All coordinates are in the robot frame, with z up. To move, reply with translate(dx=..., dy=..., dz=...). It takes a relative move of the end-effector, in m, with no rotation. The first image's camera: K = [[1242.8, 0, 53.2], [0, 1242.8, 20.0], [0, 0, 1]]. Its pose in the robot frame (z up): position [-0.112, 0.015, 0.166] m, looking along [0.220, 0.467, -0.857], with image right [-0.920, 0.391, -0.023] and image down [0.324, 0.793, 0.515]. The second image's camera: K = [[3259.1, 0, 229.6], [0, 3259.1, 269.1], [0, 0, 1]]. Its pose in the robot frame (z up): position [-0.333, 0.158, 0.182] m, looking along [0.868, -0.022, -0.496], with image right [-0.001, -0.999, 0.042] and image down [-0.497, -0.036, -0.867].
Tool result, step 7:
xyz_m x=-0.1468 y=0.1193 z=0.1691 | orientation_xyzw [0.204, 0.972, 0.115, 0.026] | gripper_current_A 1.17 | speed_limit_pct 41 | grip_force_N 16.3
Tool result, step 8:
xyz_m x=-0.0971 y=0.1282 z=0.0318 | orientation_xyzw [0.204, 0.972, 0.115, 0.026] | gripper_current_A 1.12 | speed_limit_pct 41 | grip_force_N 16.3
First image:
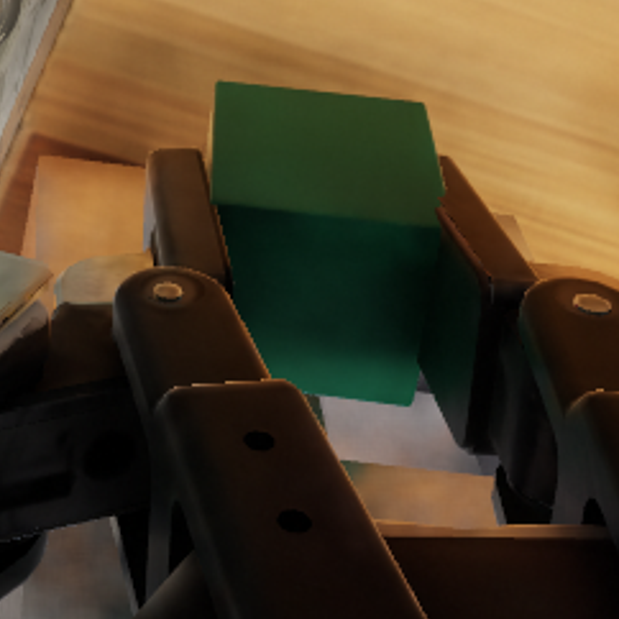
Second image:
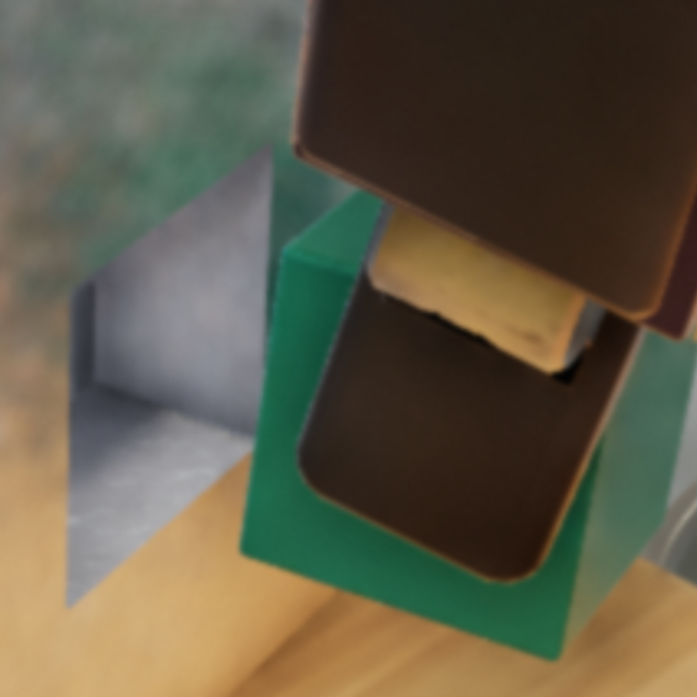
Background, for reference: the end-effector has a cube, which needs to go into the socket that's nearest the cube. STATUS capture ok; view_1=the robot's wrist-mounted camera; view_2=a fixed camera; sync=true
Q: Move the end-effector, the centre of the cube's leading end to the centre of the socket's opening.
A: translate(dx=-0.0132, dy=0.0134, dz=0.0046)
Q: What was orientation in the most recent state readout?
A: [0.204, 0.972, 0.115, 0.026]
